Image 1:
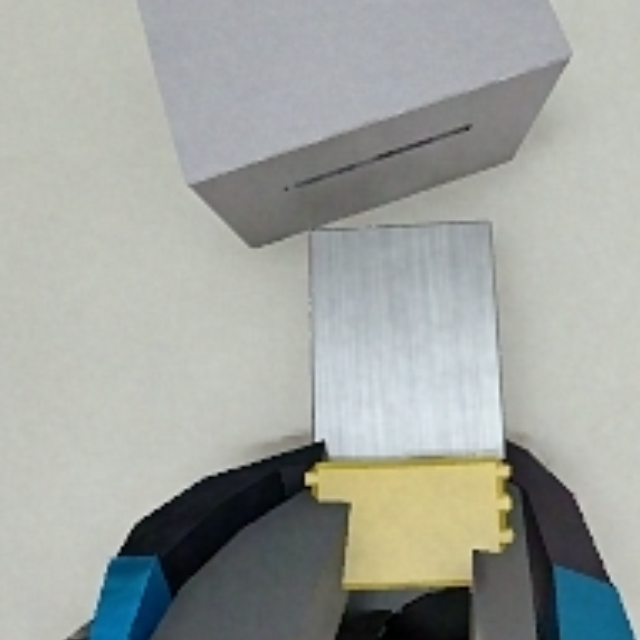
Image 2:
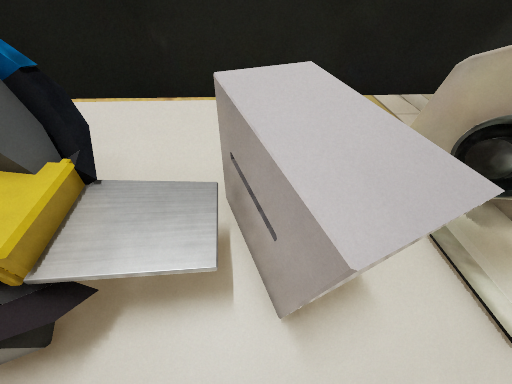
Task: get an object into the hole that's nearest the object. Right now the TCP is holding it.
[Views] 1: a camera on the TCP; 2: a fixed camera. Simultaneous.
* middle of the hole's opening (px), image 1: (378,158)
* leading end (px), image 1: (400,225)
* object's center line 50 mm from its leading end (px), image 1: (408,434)
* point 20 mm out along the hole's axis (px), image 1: (408,238)
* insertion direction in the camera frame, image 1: [-0.34, -0.91, 0.23]
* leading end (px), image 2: (218,218)
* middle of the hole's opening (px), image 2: (249,190)
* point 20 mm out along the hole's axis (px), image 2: (200,206)
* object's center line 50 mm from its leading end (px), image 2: (83,221)
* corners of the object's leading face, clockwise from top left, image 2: (218,181), (218,266), (218,269), (218,186)
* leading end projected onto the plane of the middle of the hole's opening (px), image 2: (249,208)
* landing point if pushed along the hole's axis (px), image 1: (380,170)

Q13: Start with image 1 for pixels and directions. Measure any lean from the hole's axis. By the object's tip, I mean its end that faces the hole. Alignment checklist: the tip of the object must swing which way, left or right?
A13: left

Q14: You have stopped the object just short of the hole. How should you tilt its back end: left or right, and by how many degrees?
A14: Right, 17.0°

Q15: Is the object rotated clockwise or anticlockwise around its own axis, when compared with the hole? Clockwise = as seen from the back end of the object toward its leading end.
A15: anticlockwise

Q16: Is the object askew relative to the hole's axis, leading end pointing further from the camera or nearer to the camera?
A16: further

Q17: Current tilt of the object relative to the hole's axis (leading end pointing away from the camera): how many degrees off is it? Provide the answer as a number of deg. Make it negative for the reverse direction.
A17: +7.6

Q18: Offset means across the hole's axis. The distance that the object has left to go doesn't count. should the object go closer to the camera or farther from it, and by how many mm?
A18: closer to the camera, 12.5 mm

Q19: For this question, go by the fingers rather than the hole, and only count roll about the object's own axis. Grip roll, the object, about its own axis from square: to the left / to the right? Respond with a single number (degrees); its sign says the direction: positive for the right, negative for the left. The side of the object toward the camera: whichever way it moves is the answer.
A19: 0.0
